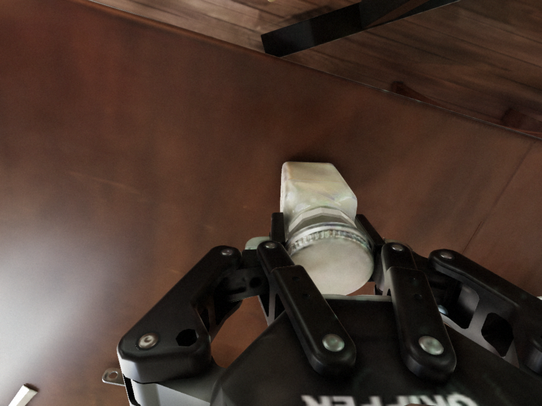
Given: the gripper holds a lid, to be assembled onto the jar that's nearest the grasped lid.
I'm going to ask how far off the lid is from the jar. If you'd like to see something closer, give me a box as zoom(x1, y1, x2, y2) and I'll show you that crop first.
zoom(250, 200, 380, 330)
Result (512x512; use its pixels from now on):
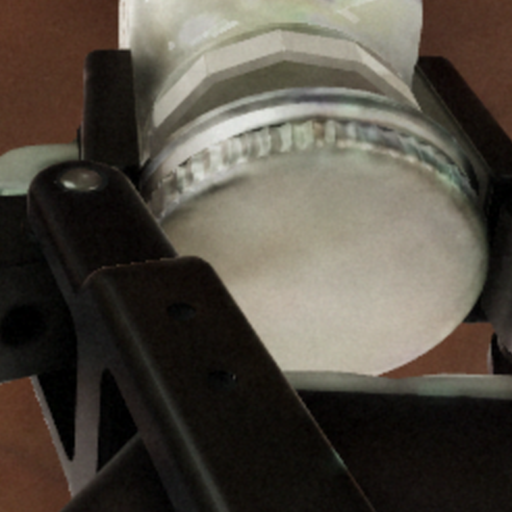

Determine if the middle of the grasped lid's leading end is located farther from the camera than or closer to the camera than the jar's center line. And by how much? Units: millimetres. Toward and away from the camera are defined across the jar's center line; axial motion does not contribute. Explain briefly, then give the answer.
Leading end at (298, 220), jar at (289, 185)
Gap along the axis ≈ 5.7 mm
Pushed straight on, it lands at (291, 197)
Its miss has a component of 12.0 px farther from the camera
Scale that way ≈ 6.6 px/mm
Offset = 12.0 / 6.6 = 1.8 mm
Answer: Farther, 1.8 mm

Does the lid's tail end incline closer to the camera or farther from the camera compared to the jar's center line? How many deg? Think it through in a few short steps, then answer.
If it were straight, the lid would be seen about 34° from end-on
It's seen about 46° from end-on
Its tail end leans 46 - 34 = 12° farther from the camera, so its leading end points closer to the camera
Answer: Farther, 12 deg

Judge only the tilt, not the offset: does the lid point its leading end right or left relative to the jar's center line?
Right

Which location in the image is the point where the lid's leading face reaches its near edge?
(257, 89)

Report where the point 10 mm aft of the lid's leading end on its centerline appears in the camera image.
(309, 281)

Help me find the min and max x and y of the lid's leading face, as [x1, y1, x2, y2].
[123, 83, 478, 335]

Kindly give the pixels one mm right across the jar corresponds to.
7.7

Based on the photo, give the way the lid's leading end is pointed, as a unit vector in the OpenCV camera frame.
[0.02, -0.57, 0.82]

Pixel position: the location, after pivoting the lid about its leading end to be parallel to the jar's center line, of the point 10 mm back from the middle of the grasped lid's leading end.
(311, 266)

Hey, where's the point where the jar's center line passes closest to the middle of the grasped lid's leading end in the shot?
(296, 208)
